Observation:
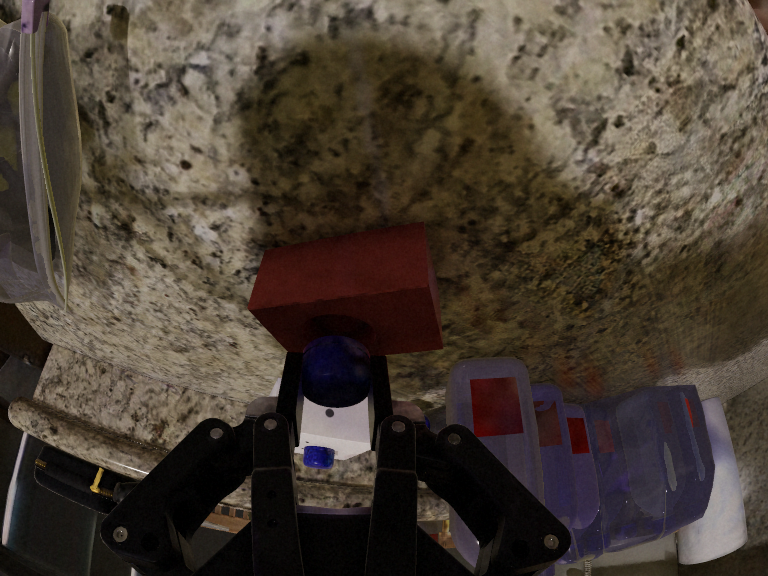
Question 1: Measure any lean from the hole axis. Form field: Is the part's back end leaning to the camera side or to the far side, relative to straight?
The back end leans 12° to the camera side.

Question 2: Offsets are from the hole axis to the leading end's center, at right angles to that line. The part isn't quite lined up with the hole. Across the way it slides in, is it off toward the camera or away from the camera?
away

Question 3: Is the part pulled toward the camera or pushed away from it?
pushed

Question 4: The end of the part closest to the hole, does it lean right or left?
It leans left.

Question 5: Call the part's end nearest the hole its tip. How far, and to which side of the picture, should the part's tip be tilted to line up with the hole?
3° to the right

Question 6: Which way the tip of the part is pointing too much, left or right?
It points too much to the left.
